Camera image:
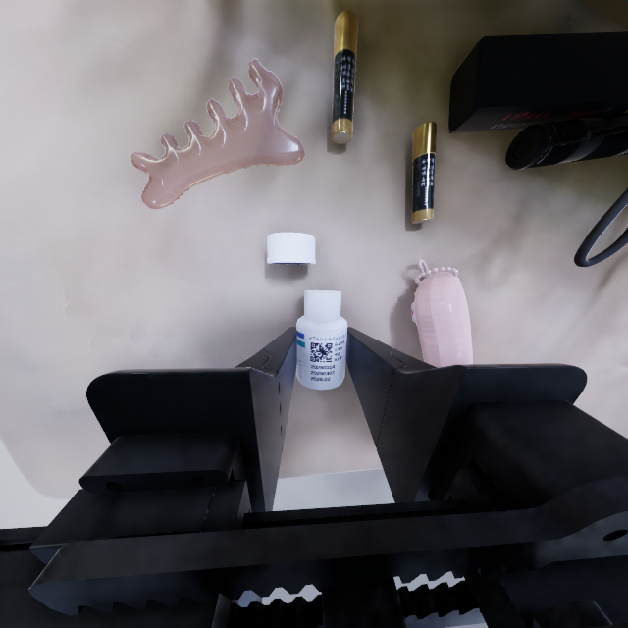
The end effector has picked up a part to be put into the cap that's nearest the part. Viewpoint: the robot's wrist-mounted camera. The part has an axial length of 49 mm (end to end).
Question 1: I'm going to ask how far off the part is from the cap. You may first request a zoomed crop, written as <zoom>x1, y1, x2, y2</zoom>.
<zoom>230, 220, 400, 390</zoom>
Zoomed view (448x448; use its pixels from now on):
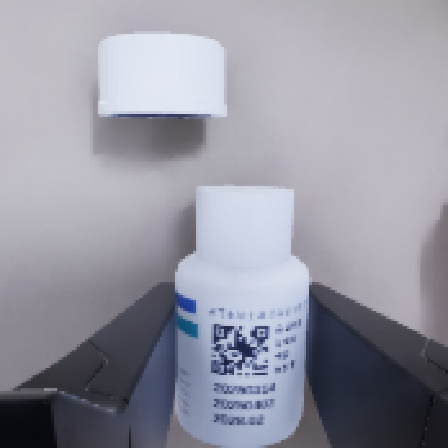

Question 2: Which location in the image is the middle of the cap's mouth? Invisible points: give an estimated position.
[163, 115]

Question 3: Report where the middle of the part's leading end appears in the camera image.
[245, 189]

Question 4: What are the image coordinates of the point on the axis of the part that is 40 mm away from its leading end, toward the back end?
[239, 380]

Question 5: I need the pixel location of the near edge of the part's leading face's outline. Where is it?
[249, 193]

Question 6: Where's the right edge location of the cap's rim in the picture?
[217, 116]

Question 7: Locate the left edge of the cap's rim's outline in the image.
[108, 115]

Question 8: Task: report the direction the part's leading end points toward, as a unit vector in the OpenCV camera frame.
[0.02, -0.98, -0.18]

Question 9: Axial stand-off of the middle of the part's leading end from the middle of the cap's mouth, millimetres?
13.9 mm

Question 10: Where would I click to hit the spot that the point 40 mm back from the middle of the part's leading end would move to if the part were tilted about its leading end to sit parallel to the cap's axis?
[241, 377]

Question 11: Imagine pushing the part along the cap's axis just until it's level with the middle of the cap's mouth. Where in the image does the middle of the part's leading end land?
[246, 115]

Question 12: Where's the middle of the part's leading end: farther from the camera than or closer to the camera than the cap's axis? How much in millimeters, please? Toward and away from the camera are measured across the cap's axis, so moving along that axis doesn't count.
Can't tell exactly from this view: somewhere between 22.0 mm closer and 2.0 mm farther. I'd look again from closer, or from another side.
